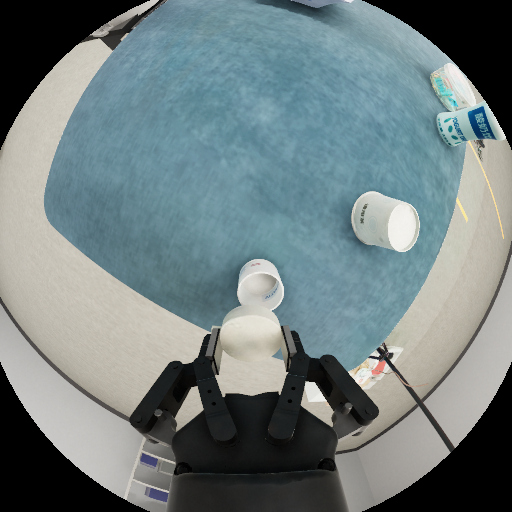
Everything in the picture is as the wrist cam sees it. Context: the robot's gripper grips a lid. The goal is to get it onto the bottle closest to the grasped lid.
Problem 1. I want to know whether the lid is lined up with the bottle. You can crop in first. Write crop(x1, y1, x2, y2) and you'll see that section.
crop(180, 250, 310, 380)
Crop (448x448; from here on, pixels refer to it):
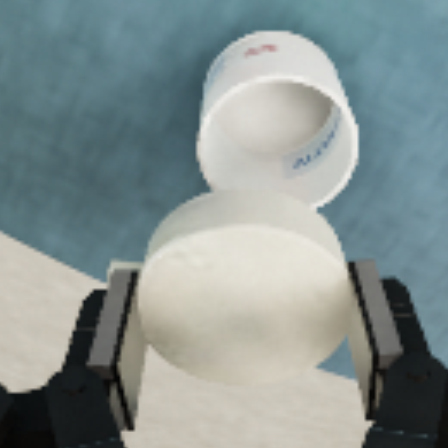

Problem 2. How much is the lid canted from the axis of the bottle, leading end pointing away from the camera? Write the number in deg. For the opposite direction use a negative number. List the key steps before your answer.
Leading end at (244, 269)
10 mm back along its center line: (244, 293)
If it were straight, that would be at (244, 292)
The difference has a component of 0.6 px away from the camera
At about 2.96 px/mm, that's 0.6 / 2.96 = 0.2 mm
Its back end leans asin(0.2 / 10) = 1° that way, so its leading end points towards the camera
=> -1

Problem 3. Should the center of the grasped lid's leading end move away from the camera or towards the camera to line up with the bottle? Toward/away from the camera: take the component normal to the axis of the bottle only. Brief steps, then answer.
Leading end at (244, 269), bottle at (278, 150)
Gap along the axis ≈ 32.1 mm
Pushed straight on, it lands at (243, 208)
Its miss has a component of 56.3 px away from the camera
Scale that way ≈ 2.83 px/mm
Offset = 56.3 / 2.83 = 19.9 mm
=> Towards

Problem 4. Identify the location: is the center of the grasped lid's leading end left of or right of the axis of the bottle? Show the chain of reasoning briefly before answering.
Leading end at (244, 269), bottle at (278, 150)
Gap along the axis ≈ 32.1 mm
Pushed straight on, it lands at (243, 208)
Its miss has a component of 38.6 px left
Scale that way ≈ 3.28 px/mm
Offset = 38.6 / 3.28 = 11.8 mm
=> Left

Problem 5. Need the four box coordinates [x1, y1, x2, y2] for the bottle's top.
[198, 74, 358, 217]

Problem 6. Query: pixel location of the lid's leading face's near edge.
(237, 186)

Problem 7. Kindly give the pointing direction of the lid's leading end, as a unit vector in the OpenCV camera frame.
[-0.03, -0.28, 0.96]
